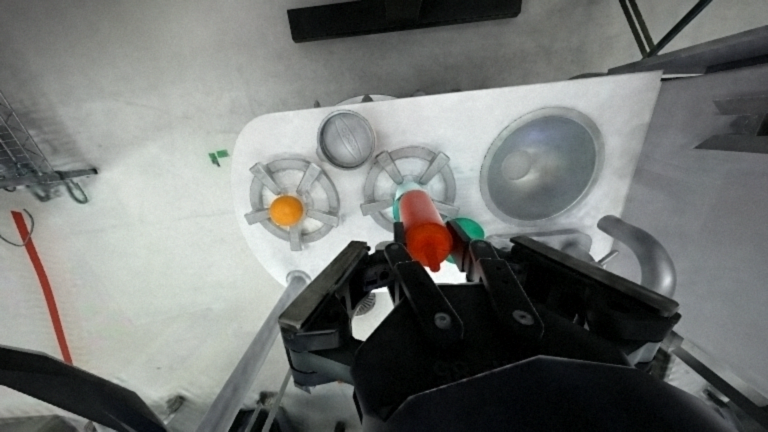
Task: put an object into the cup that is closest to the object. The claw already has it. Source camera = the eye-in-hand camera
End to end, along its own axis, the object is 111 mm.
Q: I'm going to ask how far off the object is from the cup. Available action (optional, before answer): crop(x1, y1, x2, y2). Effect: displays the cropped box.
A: crop(340, 150, 480, 290)
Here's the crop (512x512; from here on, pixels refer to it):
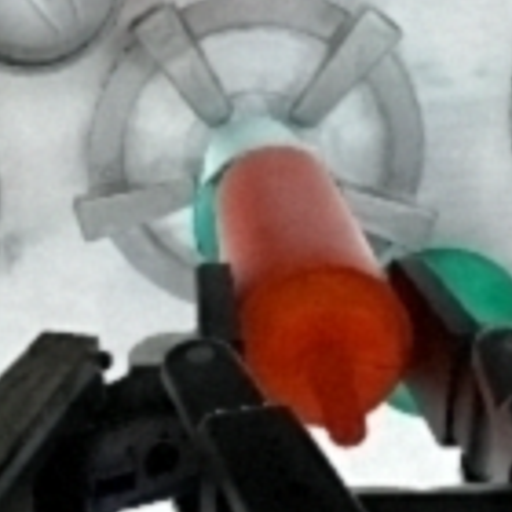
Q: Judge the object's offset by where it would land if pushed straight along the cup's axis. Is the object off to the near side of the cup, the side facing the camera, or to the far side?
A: near
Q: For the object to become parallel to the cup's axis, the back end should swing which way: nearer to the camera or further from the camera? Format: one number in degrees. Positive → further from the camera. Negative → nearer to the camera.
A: -1
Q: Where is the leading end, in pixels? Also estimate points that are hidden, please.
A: [275, 202]
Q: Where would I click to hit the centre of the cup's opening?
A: [270, 223]
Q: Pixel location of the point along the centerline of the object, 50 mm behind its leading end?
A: [297, 274]
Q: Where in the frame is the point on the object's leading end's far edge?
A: [290, 255]
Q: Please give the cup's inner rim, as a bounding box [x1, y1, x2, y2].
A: [196, 151, 345, 290]
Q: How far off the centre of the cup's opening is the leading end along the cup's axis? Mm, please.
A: Hard to tell from this far: about 0 to 20 mm. A closer look would help.
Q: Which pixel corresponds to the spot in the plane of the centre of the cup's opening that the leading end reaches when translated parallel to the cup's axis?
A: [269, 186]
